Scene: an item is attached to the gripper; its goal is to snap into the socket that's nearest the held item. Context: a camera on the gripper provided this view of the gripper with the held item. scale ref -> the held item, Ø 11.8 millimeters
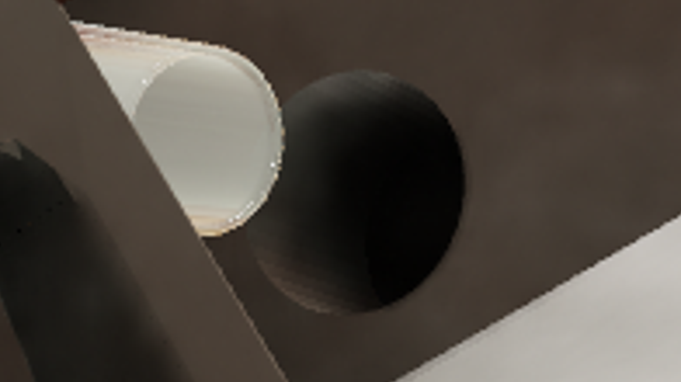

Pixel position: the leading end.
(201, 140)

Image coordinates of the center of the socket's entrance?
(349, 190)

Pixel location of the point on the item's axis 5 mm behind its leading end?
(155, 135)

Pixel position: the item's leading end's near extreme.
(279, 171)

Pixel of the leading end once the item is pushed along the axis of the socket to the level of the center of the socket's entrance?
(323, 189)

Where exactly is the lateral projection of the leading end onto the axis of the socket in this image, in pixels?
(228, 140)

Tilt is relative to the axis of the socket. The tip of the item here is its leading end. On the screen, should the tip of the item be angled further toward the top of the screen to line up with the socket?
No

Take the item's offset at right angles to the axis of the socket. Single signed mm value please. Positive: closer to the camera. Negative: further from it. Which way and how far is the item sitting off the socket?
-1.9

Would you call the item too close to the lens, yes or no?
No
